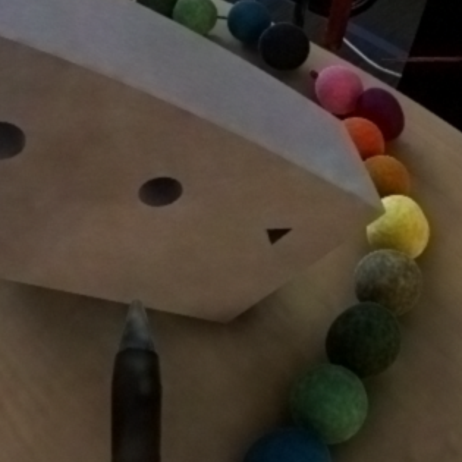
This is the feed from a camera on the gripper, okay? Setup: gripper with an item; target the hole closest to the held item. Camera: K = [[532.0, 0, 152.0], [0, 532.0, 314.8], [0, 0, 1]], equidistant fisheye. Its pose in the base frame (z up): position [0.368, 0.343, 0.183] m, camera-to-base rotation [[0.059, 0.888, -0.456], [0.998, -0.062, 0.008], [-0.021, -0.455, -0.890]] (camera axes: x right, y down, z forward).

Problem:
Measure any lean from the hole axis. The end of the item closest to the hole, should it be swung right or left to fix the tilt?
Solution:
It should be swung left.
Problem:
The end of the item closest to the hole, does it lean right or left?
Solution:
It leans right.
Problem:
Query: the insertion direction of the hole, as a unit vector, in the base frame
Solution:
[-1.00, -0.08, 0.00]
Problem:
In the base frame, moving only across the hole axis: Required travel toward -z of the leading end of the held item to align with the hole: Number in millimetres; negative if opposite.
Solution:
0.3
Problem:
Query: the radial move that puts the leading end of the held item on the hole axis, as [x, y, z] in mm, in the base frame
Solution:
[-0.8, 9.5, -0.3]
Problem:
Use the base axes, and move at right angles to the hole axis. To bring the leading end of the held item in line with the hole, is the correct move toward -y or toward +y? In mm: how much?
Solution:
+y, 9.5 mm
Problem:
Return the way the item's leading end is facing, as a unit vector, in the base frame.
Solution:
[-1.00, 0.04, -0.02]
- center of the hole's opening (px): (160, 192)
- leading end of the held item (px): (136, 301)
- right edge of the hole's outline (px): (182, 188)
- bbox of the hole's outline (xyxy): [138, 177, 182, 206]
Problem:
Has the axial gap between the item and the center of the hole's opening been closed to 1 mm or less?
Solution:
no
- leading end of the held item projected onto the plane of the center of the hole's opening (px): (121, 196)
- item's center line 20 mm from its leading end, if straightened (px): (149, 388)
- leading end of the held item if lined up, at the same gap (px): (180, 296)
